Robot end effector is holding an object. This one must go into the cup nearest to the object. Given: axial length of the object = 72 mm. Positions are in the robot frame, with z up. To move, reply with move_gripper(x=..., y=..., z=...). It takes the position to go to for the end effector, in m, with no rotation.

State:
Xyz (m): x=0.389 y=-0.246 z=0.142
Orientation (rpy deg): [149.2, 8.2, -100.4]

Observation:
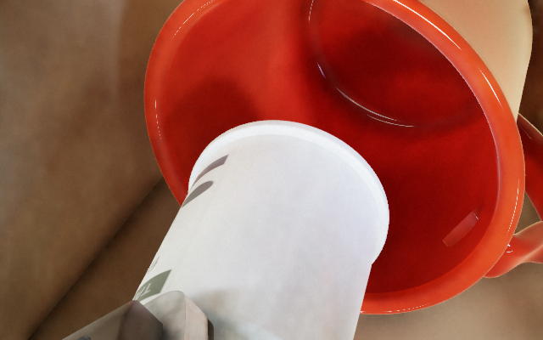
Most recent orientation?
[149.2, 8.2, -100.4]

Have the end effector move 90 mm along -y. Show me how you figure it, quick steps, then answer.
Now at x=0.389 y=-0.246 z=0.142
Move by x=0.000 y=-0.090 z=0.000
x: 0.389 + 0.000 = 0.389
y: -0.246 - 0.090 = -0.336
z: 0.142 + 0.000 = 0.142
So: move_gripper(x=0.389, y=-0.336, z=0.142)
